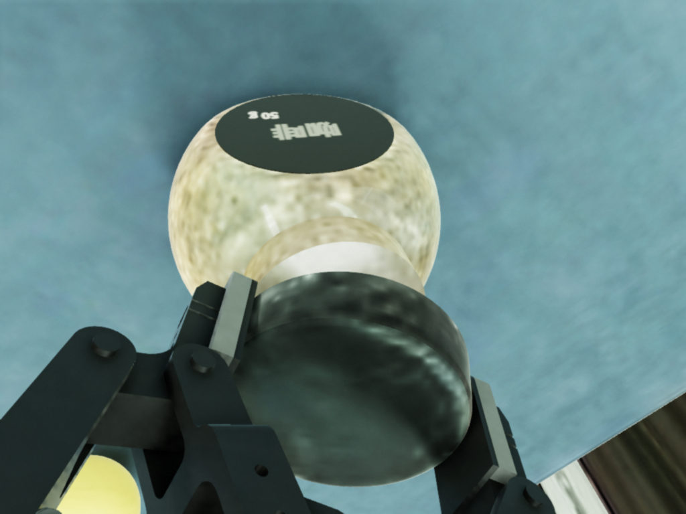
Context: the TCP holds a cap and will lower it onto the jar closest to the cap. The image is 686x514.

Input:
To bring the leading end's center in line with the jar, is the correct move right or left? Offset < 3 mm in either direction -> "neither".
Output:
neither

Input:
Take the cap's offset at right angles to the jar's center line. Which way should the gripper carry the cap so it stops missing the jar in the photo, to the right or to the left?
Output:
It should carry it to the right.

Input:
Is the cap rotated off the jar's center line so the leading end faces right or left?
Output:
Right

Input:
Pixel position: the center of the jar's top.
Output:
(335, 319)

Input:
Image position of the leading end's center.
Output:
(347, 364)

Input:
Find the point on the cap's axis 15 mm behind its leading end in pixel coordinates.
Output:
(342, 408)

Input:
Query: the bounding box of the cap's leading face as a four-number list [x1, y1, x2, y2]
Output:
[228, 271, 468, 441]

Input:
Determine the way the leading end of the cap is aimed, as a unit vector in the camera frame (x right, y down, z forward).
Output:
[0.09, -0.60, 0.79]

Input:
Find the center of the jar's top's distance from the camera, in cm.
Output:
20.0 cm

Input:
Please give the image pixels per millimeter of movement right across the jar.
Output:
3.5

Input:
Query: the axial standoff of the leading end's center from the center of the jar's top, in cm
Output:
1.8 cm

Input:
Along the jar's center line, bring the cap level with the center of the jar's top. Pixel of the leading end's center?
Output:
(334, 321)

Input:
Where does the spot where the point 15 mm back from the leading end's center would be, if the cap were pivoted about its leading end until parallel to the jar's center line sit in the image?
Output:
(359, 406)
